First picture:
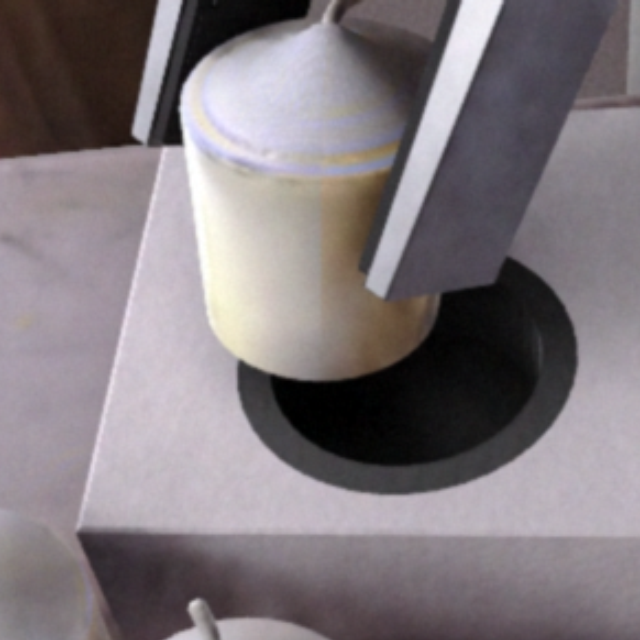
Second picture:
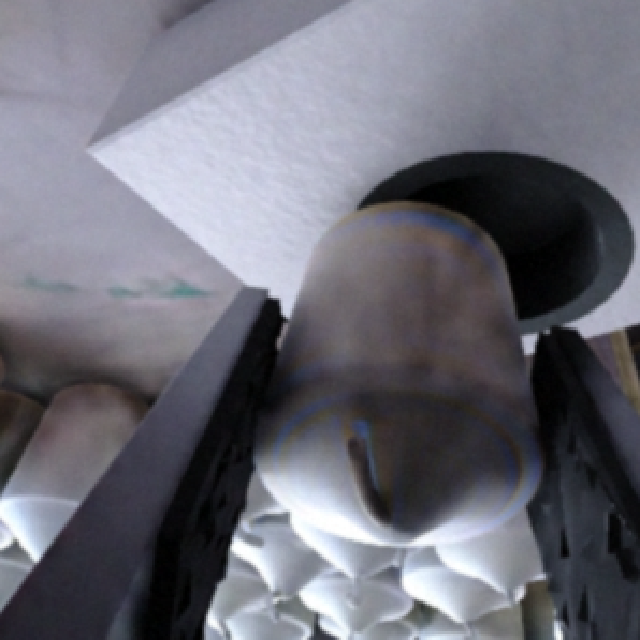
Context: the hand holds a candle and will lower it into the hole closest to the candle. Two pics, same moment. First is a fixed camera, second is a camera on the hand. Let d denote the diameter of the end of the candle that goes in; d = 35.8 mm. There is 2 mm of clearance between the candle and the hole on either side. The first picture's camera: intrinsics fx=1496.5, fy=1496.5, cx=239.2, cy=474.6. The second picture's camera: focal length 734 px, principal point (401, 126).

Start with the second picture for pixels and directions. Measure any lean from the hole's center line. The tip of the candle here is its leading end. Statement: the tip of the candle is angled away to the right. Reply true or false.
false
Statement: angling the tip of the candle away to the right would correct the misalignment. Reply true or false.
true
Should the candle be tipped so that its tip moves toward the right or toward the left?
Its tip should move toward the right.
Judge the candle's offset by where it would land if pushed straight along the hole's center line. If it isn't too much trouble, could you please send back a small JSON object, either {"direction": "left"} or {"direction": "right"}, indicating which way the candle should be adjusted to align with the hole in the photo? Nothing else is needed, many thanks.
{"direction": "right"}
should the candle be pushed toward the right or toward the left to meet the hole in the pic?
toward the right
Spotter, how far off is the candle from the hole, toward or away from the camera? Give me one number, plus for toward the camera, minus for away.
-1.2 mm
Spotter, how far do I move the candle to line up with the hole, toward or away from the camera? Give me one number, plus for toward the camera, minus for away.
+1.2 mm
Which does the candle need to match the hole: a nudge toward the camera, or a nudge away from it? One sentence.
It needs a nudge toward the camera.
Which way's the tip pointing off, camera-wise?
Away from the camera.
